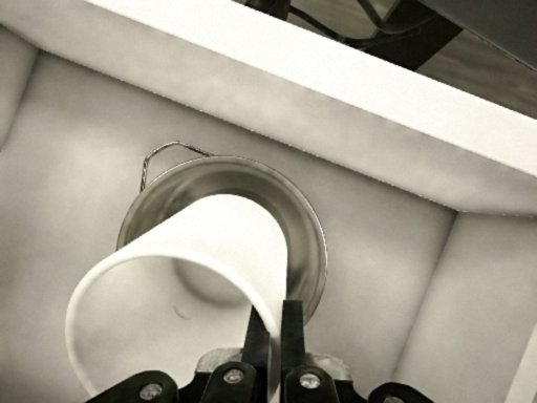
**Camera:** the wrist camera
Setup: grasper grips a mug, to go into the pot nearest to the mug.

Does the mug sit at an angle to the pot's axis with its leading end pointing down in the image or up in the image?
Up
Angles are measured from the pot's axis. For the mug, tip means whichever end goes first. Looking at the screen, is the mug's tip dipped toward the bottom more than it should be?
No
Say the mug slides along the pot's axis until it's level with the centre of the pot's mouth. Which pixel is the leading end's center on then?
(229, 249)
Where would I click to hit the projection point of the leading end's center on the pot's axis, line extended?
(219, 264)
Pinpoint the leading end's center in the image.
(227, 251)
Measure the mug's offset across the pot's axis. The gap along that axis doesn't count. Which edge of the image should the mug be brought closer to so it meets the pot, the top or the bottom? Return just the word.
bottom
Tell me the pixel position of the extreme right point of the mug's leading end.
(287, 254)
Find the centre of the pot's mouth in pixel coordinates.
(221, 261)
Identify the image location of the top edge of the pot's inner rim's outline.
(221, 161)
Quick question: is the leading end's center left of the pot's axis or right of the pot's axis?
Right
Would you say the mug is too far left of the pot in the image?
No
